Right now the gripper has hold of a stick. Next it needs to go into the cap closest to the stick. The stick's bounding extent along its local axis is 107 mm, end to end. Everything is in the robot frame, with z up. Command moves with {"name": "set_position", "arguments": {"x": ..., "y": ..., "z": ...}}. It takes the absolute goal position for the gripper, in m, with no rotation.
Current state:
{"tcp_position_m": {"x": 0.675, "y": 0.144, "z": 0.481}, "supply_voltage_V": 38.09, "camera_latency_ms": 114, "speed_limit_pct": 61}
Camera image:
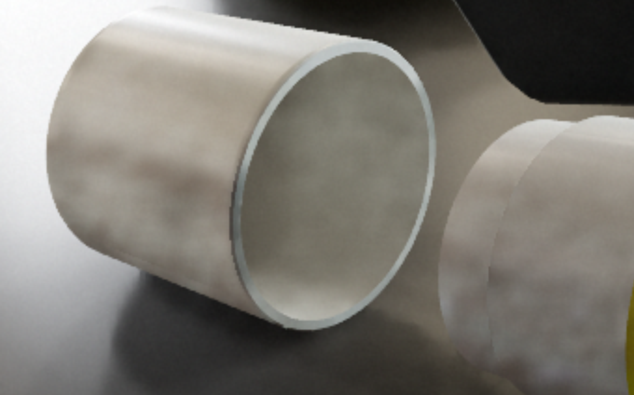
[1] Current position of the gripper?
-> {"x": 0.675, "y": 0.144, "z": 0.481}

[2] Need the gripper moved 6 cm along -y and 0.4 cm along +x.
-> {"name": "set_position", "arguments": {"x": 0.679, "y": 0.084, "z": 0.481}}
